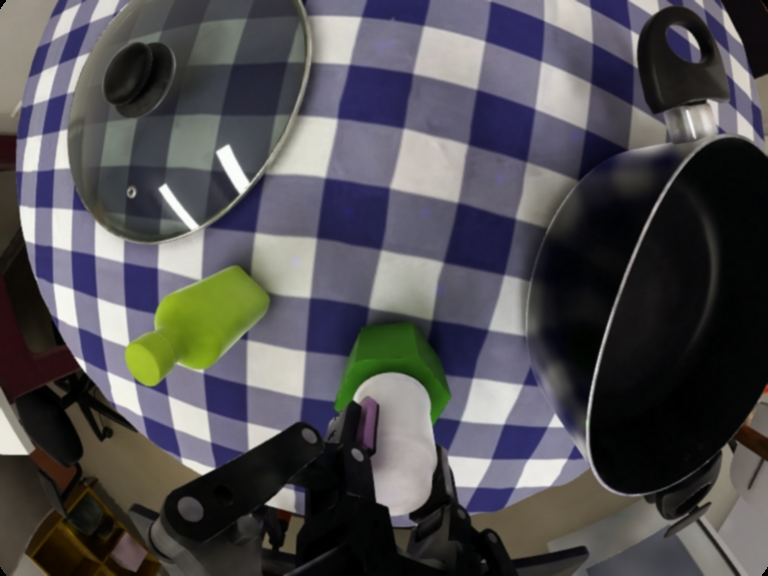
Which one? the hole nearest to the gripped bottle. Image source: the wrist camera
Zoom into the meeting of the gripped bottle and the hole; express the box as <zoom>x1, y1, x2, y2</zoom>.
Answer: <zoom>300, 300, 540, 540</zoom>
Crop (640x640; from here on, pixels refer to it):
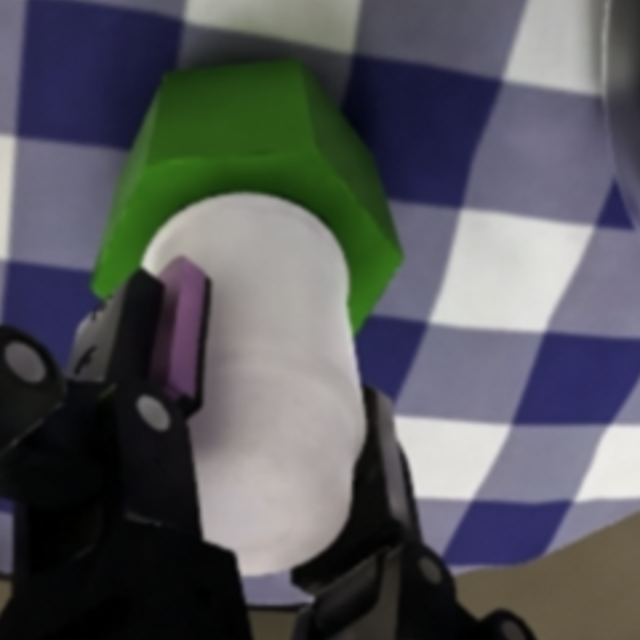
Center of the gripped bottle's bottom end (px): [243, 285]
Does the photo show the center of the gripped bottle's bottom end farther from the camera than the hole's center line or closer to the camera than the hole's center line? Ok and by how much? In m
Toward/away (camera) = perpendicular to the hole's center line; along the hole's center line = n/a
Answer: Closer, 0.0021 m
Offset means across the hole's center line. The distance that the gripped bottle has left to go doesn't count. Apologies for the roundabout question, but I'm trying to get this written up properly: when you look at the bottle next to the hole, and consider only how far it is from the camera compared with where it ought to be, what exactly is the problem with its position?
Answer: It's too close to the camera
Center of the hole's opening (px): [245, 277]
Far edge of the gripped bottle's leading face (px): [244, 367]
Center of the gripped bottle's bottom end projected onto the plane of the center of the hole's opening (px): [243, 269]
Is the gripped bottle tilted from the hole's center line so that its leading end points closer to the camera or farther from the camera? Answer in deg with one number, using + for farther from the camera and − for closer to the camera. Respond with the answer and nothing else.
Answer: 4
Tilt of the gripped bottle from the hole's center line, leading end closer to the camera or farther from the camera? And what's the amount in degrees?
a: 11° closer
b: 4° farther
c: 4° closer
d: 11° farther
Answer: b
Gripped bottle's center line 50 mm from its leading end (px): [245, 436]
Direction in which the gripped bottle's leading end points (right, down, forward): [0.01, -0.18, 0.98]
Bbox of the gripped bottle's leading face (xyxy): [140, 192, 347, 367]
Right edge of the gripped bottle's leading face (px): [347, 282]
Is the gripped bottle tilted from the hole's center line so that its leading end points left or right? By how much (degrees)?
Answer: 0°
